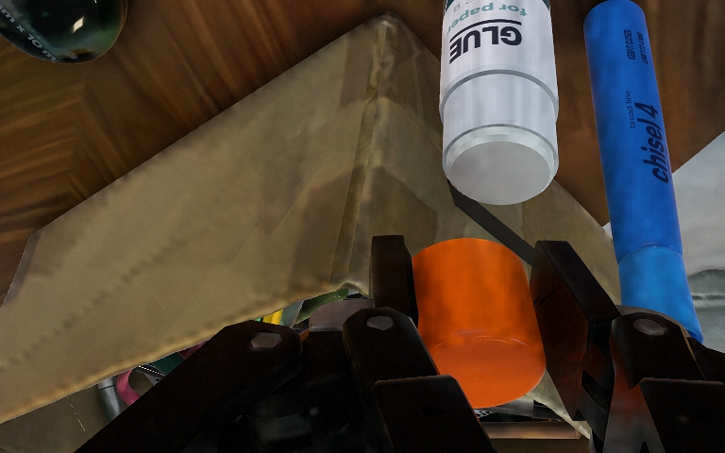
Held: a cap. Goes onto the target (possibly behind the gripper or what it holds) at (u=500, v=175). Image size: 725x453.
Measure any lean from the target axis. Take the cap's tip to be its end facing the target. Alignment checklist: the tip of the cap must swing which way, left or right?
right
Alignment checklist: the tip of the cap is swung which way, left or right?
left
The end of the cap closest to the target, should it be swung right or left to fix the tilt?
It should be swung right.
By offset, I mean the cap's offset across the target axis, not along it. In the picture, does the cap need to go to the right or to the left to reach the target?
It needs to go to the right.
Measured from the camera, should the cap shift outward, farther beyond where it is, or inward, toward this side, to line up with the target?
Inward
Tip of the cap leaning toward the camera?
No
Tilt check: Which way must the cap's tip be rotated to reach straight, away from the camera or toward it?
The tip must be rotated 7° toward the camera.
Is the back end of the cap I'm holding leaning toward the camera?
Yes.
